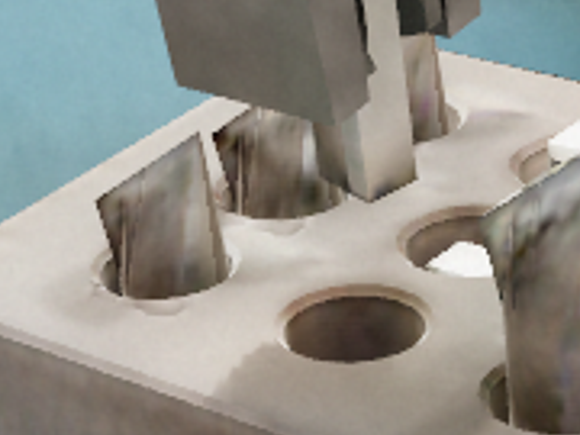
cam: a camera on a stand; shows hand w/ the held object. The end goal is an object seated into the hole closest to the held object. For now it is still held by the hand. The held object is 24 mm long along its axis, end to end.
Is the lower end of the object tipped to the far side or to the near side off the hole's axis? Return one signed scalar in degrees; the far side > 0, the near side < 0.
5.5
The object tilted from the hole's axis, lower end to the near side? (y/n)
No
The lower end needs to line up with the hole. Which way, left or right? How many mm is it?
Left, 2 mm
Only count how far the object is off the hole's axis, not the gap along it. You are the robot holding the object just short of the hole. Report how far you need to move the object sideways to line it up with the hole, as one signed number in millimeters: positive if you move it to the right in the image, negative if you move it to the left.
-2 mm
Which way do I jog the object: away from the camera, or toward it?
toward
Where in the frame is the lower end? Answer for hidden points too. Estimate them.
x=365, y=181
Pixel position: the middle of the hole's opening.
x=353, y=323
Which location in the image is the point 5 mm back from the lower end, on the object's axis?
x=358, y=129
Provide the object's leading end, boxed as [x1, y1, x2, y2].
[313, 153, 418, 209]
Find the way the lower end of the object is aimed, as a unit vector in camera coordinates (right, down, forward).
[0.21, 0.86, 0.46]
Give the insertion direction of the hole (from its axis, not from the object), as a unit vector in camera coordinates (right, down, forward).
[0.16, 0.91, 0.38]
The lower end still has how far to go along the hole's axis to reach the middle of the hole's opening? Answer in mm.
12 mm
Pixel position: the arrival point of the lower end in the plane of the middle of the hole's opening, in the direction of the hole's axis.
x=376, y=310
